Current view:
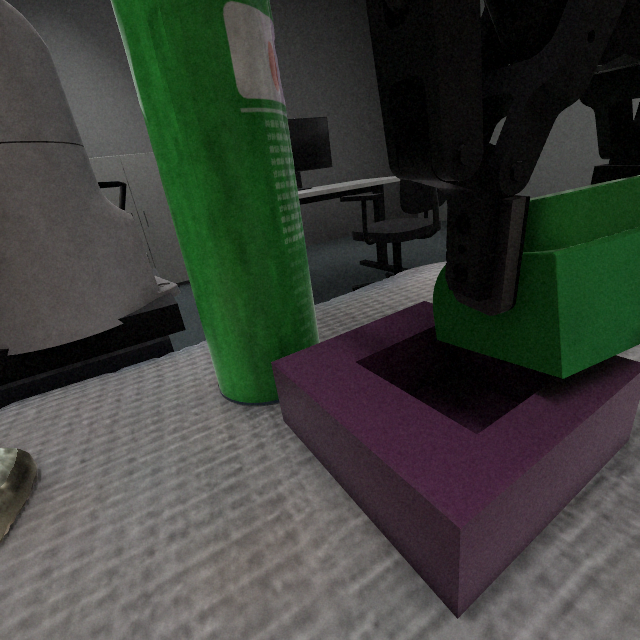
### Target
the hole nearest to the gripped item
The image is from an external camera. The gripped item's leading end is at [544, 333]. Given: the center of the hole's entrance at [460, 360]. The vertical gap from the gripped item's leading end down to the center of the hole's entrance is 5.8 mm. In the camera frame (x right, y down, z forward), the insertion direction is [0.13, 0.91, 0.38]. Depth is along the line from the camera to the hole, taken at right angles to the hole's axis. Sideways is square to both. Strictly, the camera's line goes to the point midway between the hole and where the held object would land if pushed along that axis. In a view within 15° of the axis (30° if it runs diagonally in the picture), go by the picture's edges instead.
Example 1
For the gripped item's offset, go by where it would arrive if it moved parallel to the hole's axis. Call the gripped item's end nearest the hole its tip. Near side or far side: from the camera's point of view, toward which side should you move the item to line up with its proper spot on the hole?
Near side

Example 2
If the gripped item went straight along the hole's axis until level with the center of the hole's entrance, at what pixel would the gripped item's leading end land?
[542, 346]

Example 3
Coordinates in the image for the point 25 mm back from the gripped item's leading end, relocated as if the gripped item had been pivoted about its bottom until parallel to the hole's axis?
[552, 273]

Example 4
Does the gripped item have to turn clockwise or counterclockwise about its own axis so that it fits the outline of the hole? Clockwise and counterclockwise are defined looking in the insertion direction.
Counterclockwise

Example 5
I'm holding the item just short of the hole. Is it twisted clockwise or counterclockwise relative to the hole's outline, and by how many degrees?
Clockwise, 10 degrees.

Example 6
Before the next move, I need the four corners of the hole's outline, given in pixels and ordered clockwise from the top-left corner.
[355, 362], [451, 318], [582, 359], [477, 434]

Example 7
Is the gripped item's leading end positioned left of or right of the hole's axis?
Right

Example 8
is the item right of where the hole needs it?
yes

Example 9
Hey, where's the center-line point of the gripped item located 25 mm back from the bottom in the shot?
[540, 272]

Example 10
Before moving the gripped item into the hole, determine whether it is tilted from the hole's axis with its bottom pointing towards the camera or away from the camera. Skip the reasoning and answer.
Towards
